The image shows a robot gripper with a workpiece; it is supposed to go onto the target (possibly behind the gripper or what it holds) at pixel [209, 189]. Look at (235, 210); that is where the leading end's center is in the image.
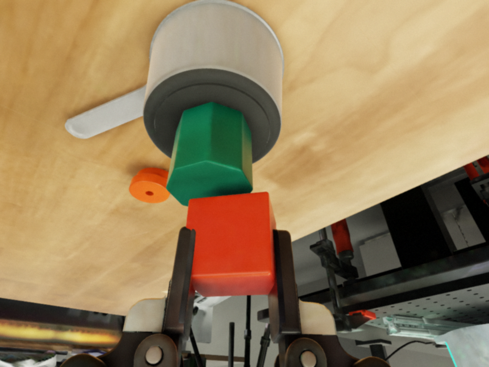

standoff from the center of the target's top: 10.8 mm

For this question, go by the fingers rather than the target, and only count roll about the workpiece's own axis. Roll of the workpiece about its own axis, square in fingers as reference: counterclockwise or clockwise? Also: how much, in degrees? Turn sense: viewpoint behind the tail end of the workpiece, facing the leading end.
counterclockwise, 15°
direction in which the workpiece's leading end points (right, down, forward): [0.01, -0.83, 0.56]

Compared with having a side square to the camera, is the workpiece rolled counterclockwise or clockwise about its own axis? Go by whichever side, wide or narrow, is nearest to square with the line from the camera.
counterclockwise

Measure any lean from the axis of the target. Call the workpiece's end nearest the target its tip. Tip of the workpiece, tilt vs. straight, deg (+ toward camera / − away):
2°

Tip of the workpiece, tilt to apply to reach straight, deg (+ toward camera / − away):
-2°
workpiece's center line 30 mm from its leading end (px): (233, 279)
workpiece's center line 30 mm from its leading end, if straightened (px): (234, 278)
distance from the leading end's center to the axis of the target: 11.8 mm
